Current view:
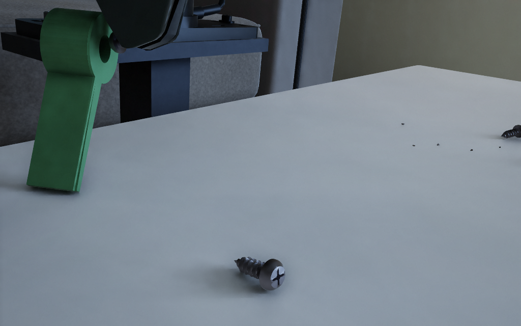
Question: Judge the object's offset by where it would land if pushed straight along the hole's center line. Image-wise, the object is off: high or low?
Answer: High

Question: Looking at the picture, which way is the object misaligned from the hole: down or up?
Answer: Up

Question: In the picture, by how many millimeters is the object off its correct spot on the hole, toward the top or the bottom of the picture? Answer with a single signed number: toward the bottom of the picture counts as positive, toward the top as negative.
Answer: -1.9 mm

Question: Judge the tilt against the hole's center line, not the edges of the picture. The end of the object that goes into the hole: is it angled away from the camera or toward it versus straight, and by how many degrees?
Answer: Away from the camera, 14°

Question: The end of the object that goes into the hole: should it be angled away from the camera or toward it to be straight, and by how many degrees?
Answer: Toward the camera, 14°

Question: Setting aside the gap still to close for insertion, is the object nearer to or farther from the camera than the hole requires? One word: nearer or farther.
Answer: nearer

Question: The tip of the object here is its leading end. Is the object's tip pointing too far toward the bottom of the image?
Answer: Yes

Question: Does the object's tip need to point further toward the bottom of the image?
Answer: No
